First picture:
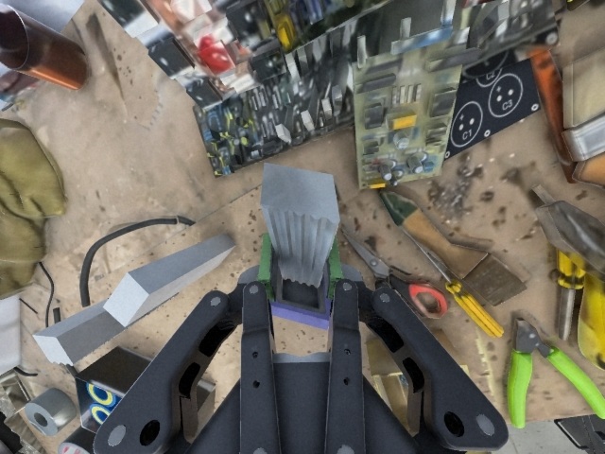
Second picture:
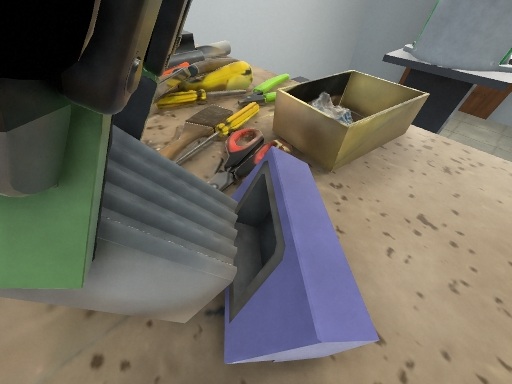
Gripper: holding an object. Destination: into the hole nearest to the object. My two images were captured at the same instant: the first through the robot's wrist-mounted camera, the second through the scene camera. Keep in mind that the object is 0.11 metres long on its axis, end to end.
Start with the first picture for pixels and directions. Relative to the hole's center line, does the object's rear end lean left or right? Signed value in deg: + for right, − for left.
-1
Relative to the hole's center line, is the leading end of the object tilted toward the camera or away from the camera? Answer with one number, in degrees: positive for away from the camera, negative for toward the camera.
14
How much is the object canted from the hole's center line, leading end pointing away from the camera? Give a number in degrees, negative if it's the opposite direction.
14
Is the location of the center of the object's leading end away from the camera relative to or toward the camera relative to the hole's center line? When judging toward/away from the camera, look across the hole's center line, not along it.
Away
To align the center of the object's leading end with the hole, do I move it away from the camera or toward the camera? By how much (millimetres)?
Toward, 15.9 mm
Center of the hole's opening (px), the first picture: (299, 288)
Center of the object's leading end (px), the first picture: (299, 268)
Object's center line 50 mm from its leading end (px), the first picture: (299, 246)
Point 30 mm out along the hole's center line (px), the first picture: (300, 270)
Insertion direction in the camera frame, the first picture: [-0.02, 0.71, 0.71]
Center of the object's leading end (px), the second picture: (214, 254)
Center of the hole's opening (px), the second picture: (250, 232)
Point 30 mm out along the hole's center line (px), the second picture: (172, 212)
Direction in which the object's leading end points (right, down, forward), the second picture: [0.68, 0.48, 0.55]
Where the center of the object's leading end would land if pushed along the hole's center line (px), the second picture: (231, 258)
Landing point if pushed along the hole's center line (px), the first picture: (299, 273)
